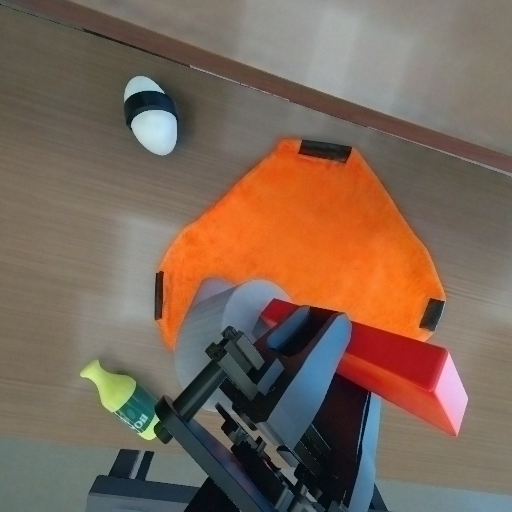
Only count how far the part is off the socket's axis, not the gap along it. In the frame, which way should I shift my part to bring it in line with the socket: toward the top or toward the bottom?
bottom

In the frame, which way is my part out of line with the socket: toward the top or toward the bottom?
top

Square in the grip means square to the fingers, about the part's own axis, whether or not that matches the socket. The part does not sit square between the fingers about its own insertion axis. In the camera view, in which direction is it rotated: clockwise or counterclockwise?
Counterclockwise

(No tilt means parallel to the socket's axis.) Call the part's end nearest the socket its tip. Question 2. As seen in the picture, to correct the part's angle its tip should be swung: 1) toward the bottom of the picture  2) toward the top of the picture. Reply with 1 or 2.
1

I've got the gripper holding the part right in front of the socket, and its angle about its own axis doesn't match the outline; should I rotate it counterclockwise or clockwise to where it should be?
Rotate it 4° clockwise.

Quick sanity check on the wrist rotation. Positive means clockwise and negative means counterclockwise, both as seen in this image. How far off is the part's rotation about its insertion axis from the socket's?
-4°

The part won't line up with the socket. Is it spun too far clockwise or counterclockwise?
It's spun 4° too far counterclockwise.

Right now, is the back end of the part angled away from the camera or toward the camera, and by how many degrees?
Toward the camera, 16 degrees

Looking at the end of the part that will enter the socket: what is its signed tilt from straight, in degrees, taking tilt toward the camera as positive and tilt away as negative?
-16°
